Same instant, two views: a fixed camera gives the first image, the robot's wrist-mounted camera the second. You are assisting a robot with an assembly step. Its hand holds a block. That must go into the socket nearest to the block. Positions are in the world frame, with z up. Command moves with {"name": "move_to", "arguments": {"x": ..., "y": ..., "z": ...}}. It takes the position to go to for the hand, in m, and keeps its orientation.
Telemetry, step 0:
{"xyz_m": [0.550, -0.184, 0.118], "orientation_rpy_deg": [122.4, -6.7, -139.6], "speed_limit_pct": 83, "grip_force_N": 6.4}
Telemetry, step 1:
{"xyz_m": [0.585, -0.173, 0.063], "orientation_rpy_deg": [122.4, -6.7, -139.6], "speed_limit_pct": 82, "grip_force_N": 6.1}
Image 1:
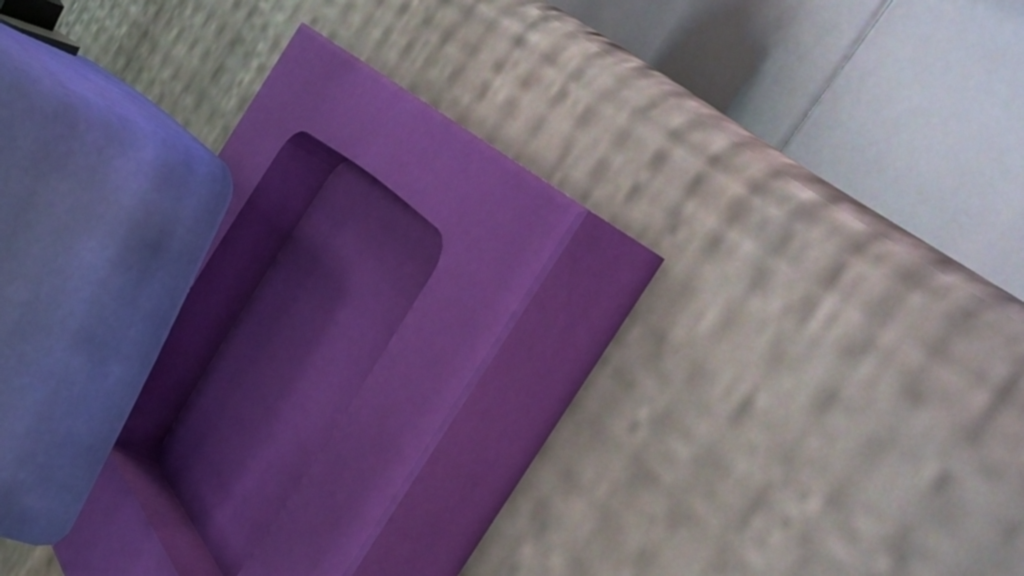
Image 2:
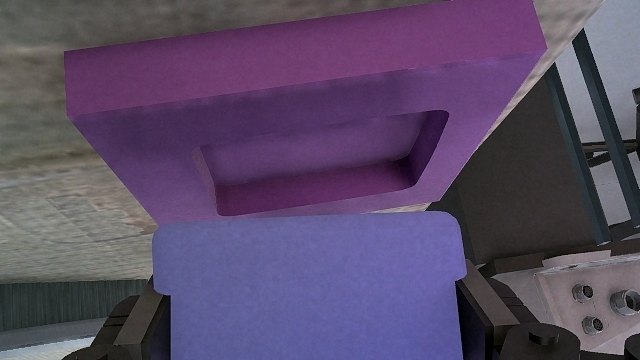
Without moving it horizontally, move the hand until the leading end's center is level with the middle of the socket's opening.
{"name": "move_to", "arguments": {"x": 0.585, "y": -0.173, "z": 0.039}}
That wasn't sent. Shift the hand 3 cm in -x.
{"name": "move_to", "arguments": {"x": 0.555, "y": -0.173, "z": 0.063}}
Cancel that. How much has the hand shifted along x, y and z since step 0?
[0.035, 0.011, -0.055]
